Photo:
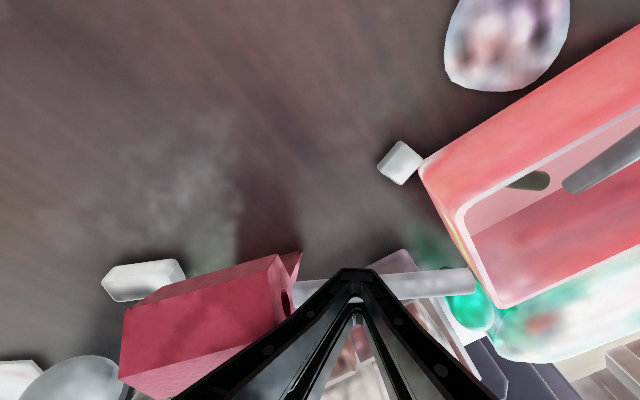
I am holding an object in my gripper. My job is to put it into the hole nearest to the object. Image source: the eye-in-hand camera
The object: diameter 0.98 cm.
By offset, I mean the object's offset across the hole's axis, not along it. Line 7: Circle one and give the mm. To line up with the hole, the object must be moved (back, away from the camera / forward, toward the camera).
Forward, toward the camera, 3 mm
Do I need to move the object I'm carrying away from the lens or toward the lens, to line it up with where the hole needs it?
I need to move it toward the lens.
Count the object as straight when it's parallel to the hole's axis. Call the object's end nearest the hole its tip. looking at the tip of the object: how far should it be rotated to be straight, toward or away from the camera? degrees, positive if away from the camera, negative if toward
+4°
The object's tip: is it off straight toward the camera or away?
Toward, by 4°.
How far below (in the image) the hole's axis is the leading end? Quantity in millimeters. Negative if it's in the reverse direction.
-2
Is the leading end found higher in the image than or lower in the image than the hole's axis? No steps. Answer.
Higher
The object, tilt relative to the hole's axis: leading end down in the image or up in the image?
Up
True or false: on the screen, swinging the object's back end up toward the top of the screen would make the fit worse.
False
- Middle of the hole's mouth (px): [286, 303]
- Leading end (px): [293, 294]
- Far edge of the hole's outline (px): [289, 302]
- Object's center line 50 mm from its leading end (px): [417, 284]
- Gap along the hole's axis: 3 mm
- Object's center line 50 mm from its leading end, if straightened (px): [413, 261]
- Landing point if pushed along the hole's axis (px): [287, 296]
